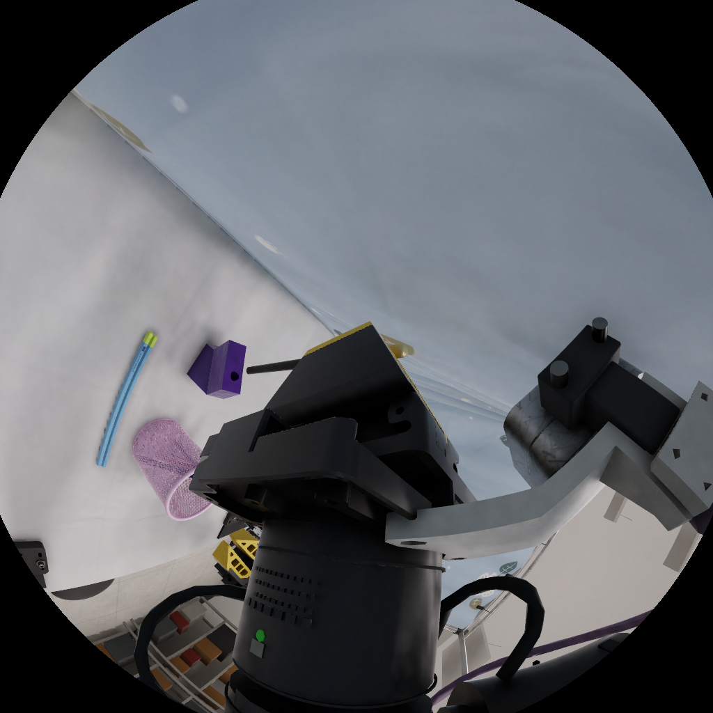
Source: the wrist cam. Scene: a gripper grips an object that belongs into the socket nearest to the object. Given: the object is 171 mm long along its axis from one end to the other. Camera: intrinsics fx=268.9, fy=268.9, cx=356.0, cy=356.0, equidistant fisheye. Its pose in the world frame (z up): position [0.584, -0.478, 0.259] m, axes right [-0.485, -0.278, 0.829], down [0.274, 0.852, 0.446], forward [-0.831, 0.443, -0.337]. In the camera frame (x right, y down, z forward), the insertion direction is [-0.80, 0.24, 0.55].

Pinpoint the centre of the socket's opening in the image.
[234, 376]
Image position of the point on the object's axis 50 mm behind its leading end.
[275, 367]
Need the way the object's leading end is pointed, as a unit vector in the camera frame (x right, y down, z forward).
[-0.74, 0.10, 0.67]
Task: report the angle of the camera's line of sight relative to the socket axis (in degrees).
31 degrees
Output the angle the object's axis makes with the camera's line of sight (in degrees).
25 degrees
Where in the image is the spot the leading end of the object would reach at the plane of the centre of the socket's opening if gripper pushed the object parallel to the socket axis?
[238, 375]
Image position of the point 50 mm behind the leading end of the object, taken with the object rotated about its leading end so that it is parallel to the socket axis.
[281, 358]
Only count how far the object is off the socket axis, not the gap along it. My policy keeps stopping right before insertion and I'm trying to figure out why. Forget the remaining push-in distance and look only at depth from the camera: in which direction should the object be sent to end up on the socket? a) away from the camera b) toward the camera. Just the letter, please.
b
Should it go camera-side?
Yes.
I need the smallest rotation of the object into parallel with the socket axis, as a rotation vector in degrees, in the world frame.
[6, -7, -7]
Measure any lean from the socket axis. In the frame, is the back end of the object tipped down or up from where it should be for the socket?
down
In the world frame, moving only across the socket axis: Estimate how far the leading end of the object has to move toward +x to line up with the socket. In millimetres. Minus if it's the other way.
+4.3
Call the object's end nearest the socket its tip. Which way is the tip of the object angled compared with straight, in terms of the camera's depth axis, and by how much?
Away from the camera, 10°
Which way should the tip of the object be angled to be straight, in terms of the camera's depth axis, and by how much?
Toward the camera, 10°
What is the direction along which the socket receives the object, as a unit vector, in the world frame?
[0.00, 0.67, -0.74]
